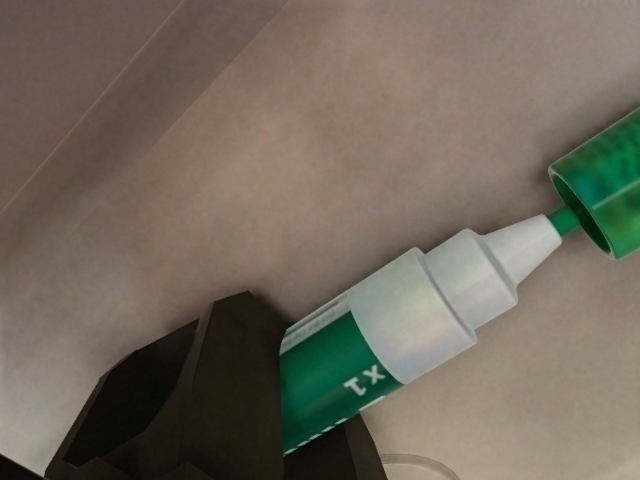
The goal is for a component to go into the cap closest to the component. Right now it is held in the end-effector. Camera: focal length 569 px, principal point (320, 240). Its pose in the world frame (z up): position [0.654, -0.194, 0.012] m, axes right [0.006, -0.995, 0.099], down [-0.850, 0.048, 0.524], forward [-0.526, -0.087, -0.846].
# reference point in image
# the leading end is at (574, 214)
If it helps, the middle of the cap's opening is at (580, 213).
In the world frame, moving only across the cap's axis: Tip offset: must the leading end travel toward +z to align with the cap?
no
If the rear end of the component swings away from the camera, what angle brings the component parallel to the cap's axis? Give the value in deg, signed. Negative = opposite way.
0
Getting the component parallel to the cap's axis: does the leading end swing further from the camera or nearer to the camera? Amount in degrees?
0°
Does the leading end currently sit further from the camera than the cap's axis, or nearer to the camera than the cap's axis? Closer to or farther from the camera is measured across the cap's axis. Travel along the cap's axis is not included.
nearer
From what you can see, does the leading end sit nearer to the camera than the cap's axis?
yes
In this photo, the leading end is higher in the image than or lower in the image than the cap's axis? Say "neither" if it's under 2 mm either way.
neither
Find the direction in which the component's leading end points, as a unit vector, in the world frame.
[0.59, -0.80, -0.01]
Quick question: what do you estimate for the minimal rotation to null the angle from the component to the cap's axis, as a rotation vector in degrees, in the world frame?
[-1, 0, 0]
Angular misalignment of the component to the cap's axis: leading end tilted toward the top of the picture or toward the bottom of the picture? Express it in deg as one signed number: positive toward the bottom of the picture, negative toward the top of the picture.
-1
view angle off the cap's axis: 82°
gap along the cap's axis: 1 mm
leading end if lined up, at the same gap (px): (574, 217)
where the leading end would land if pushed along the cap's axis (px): (580, 210)
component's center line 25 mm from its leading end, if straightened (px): (428, 302)
